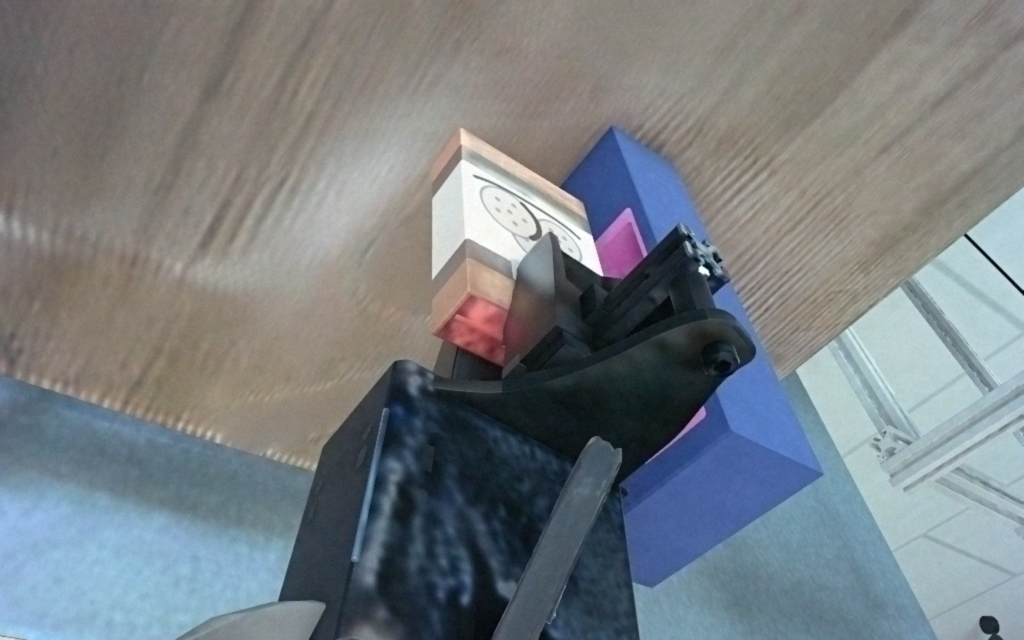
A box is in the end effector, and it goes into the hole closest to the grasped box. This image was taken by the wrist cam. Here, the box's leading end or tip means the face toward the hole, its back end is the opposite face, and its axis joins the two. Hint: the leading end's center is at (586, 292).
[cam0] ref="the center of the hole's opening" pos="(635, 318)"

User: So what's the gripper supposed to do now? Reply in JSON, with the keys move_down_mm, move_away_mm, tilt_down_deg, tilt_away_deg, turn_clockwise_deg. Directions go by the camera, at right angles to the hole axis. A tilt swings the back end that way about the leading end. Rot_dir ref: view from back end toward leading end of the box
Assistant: {"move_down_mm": 0.1, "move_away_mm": 2.3, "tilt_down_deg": 1, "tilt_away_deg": 0, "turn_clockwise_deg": 0}

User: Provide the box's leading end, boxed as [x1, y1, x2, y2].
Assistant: [553, 200, 631, 408]

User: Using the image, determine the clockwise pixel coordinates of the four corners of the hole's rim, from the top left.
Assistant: (630, 219), (695, 399), (642, 442), (592, 259)

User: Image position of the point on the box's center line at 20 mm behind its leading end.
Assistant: (530, 261)

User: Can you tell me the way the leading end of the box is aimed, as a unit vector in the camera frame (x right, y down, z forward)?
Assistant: [0.80, 0.40, 0.44]

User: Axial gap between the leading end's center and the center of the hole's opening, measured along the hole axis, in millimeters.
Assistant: 20.8 mm

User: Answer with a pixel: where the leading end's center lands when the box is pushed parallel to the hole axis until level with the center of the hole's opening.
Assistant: (639, 320)

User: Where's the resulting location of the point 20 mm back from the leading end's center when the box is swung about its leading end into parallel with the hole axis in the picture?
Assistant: (529, 262)
